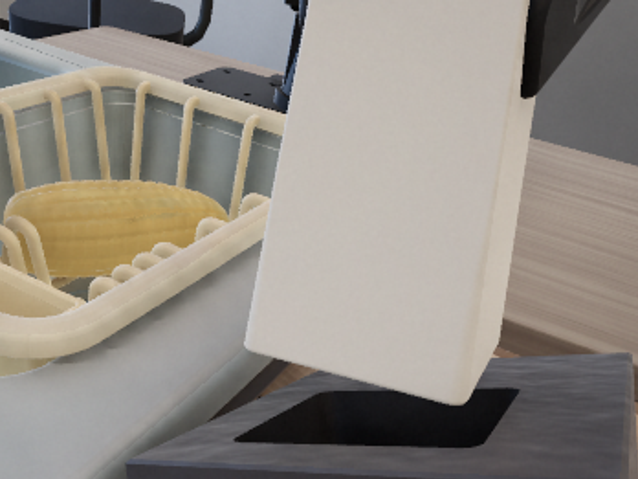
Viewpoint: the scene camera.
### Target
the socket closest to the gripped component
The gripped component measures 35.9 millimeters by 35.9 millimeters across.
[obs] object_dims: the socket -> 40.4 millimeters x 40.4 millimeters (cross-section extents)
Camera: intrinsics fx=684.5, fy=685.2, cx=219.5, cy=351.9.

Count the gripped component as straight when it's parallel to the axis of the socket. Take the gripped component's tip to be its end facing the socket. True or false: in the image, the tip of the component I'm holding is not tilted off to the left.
False
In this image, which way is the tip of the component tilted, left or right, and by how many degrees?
Left, 14 degrees
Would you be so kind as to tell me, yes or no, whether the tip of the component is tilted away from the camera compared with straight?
Yes
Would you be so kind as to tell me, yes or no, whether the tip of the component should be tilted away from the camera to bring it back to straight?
No
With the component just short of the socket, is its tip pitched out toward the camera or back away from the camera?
Back away from the camera
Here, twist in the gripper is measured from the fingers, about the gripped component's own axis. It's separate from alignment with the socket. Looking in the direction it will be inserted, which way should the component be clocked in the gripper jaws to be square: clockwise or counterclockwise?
Clockwise
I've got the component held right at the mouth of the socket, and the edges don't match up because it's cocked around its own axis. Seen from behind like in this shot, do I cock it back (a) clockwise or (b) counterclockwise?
a
